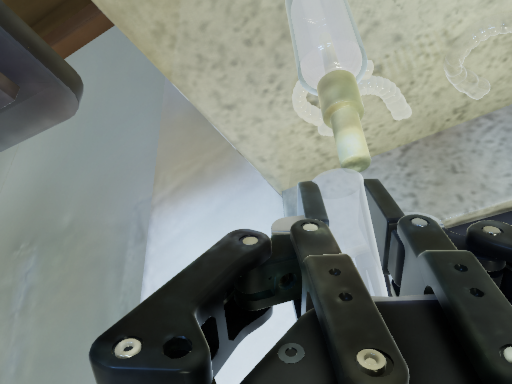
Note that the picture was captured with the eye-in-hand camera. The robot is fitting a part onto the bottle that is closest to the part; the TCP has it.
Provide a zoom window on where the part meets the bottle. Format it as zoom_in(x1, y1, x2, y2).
zoom_in(250, 80, 430, 260)
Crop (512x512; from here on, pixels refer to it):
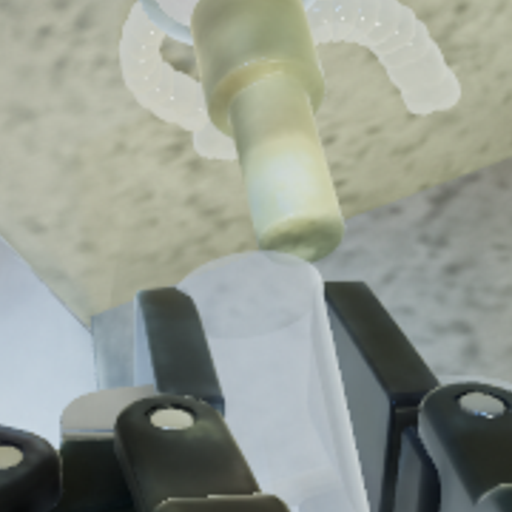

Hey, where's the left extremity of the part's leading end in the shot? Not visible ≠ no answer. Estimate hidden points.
(172, 312)

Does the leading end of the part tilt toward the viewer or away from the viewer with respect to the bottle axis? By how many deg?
1° toward

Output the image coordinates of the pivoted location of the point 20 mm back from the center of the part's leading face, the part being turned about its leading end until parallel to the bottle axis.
(270, 417)

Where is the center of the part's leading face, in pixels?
(246, 296)

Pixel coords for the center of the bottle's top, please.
(302, 243)

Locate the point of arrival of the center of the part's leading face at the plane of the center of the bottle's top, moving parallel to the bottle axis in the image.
(241, 272)

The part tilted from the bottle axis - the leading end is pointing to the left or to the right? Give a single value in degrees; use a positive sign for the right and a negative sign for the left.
1

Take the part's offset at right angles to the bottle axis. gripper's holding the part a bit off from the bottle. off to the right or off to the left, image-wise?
to the left

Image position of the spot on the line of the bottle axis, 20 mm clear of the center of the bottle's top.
(332, 361)

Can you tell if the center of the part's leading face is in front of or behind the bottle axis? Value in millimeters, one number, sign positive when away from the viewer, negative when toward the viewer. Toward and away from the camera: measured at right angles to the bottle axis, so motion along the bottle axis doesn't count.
3.5
